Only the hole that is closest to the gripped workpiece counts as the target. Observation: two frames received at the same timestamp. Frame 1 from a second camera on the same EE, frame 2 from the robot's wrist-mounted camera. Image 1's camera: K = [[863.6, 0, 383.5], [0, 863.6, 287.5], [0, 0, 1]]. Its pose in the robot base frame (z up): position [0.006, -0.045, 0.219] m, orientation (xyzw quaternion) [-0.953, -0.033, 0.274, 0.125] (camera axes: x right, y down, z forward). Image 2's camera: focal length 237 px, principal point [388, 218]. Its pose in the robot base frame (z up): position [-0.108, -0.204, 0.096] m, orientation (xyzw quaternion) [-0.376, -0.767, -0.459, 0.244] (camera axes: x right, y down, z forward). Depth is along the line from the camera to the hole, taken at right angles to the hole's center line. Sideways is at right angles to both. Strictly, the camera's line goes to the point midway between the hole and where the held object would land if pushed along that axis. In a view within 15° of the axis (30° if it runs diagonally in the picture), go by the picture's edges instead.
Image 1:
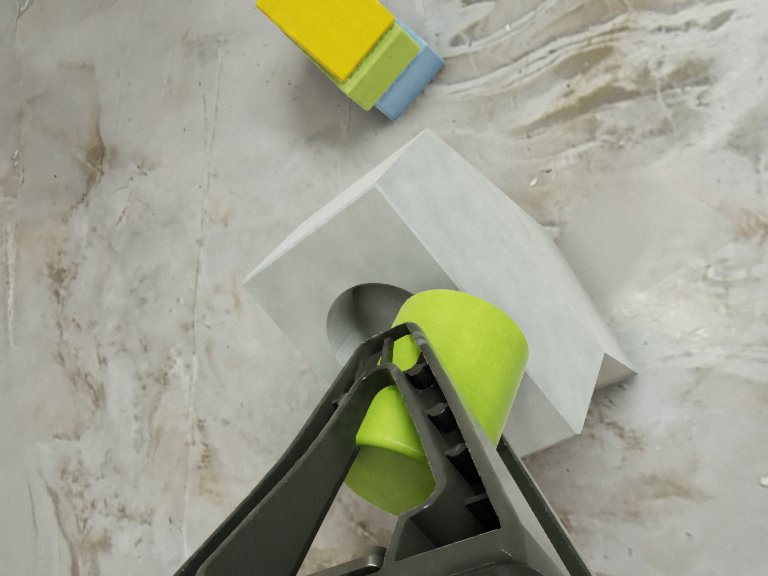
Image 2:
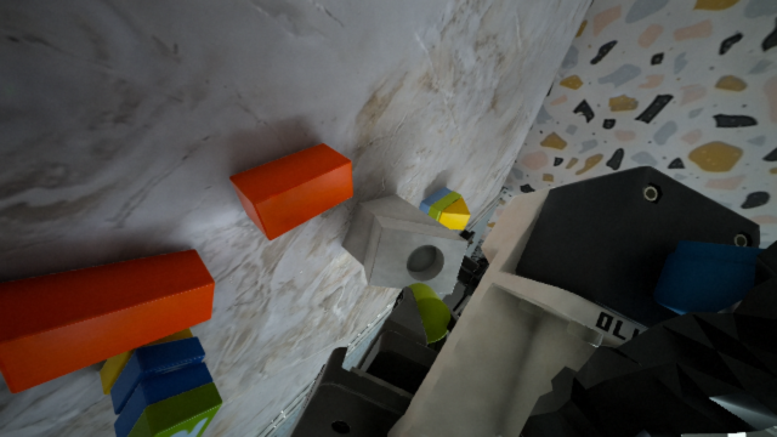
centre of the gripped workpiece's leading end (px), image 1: [464, 333]
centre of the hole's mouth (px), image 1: [387, 341]
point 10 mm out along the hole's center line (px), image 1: [371, 365]
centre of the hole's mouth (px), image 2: [425, 263]
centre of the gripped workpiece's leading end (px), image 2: [418, 300]
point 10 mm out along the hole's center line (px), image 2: [430, 269]
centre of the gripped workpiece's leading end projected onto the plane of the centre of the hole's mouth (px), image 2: [413, 292]
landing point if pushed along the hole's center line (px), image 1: [480, 304]

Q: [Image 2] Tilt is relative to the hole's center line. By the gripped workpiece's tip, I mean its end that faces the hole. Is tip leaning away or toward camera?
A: away

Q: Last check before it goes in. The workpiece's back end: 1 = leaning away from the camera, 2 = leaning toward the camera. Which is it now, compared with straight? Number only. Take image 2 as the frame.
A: 2

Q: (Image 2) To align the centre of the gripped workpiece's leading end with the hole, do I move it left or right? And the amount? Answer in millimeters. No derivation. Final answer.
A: 21.2 mm right

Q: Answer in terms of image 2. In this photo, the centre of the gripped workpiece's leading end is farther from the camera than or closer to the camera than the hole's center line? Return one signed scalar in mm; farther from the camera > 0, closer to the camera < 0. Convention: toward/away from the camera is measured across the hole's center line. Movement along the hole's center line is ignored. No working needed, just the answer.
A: 16.4

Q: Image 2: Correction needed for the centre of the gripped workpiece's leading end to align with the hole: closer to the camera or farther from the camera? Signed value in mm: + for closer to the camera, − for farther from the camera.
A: 16.4

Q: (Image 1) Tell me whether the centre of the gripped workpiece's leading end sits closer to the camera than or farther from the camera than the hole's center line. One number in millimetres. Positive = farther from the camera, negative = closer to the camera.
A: -23.2
